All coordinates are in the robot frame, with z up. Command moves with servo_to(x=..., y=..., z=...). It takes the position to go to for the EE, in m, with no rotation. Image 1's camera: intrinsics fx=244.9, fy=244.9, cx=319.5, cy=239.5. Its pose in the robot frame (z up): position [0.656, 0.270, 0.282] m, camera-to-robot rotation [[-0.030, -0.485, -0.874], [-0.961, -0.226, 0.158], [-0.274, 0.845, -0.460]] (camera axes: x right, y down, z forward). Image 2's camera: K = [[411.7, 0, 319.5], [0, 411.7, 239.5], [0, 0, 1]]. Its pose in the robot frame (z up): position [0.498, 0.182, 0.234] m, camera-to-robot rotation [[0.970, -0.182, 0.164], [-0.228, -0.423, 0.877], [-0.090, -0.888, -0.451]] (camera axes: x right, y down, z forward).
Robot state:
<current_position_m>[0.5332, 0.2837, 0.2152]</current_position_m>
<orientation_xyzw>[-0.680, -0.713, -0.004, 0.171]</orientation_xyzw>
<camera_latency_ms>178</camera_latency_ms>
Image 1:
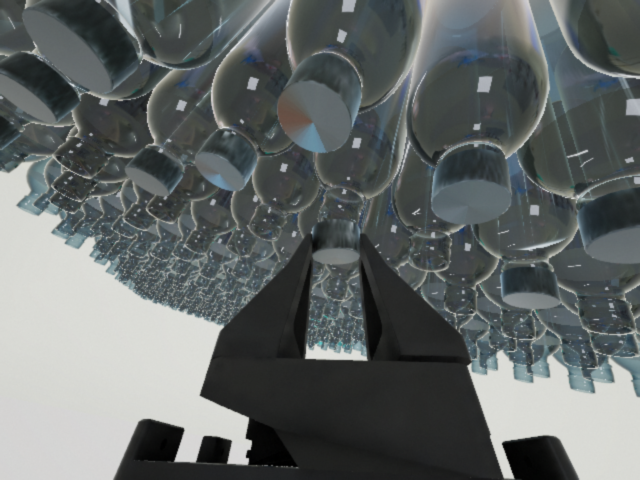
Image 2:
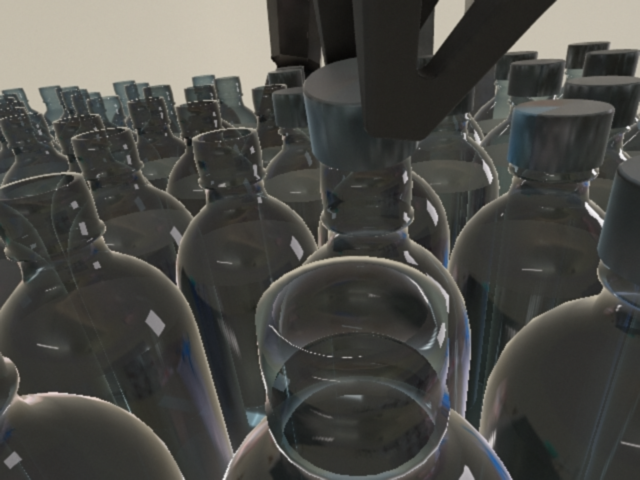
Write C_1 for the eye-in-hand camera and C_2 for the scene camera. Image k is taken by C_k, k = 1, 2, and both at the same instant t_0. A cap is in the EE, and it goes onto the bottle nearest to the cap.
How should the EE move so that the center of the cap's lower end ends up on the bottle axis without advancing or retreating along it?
servo_to(x=0.5332, y=0.2842, z=0.2152)
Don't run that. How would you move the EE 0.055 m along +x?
servo_to(x=0.5882, y=0.2837, z=0.2152)
